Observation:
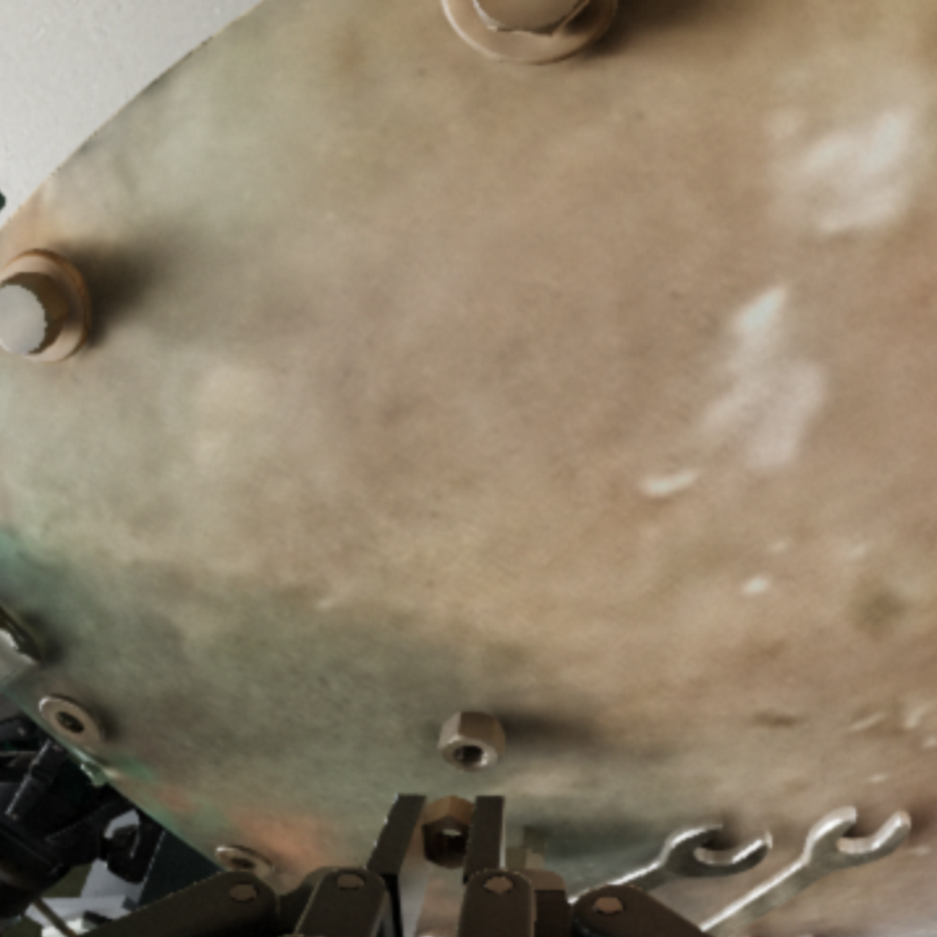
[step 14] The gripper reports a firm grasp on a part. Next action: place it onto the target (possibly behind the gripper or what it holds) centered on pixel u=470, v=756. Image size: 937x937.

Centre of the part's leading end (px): x=453, y=821
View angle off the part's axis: 39 deg
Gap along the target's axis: 18 mm
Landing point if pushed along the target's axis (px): x=462, y=759
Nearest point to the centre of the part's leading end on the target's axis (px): x=460, y=817
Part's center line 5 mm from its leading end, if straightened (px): x=450, y=839
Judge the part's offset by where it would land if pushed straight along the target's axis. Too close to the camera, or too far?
Too far.
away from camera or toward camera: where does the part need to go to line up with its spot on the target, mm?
toward camera, 2 mm
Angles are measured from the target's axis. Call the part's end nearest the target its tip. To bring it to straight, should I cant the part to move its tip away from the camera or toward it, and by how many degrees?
Tip toward the camera, 21°
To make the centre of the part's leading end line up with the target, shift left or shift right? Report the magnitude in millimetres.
2 mm right
